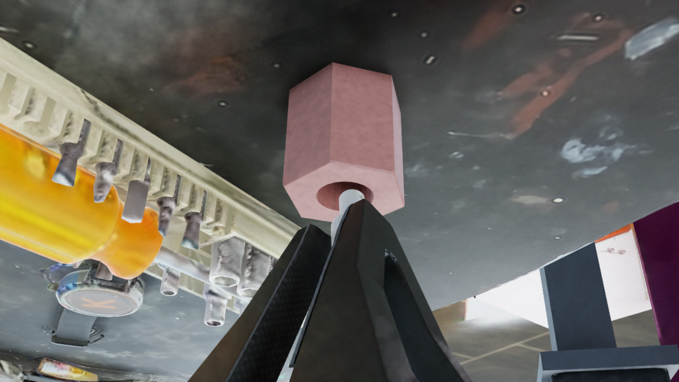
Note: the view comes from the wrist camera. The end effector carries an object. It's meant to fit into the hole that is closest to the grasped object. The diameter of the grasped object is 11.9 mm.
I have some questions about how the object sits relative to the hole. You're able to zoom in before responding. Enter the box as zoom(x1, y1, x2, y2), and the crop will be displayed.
zoom(290, 100, 430, 240)
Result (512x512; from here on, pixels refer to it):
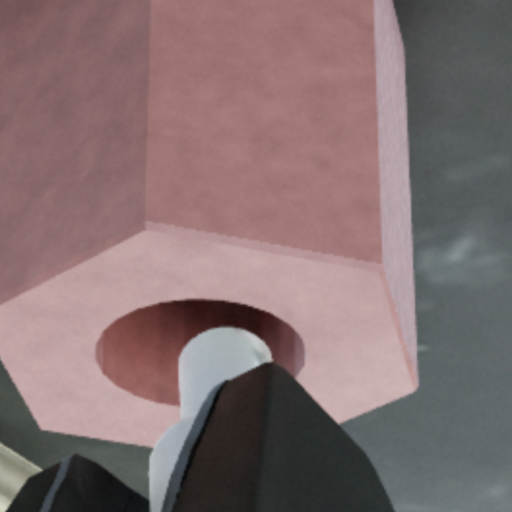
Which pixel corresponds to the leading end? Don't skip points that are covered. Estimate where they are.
(224, 359)
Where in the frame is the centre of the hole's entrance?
(200, 355)
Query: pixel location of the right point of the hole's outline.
(306, 356)
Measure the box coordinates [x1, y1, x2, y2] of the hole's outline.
[95, 298, 306, 407]
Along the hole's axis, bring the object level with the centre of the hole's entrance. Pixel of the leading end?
(225, 270)
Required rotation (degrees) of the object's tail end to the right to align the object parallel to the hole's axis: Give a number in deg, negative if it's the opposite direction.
-3
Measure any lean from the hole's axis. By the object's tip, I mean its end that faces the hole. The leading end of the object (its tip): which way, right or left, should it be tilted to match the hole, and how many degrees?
Right, 3°
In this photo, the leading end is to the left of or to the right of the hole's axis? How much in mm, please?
Right, 2 mm
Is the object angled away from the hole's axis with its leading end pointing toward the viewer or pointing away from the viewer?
Away
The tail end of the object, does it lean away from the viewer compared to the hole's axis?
No
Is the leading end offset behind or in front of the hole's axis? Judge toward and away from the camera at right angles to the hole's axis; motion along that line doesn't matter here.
In front
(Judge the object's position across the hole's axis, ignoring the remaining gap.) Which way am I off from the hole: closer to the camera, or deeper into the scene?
Closer to the camera.
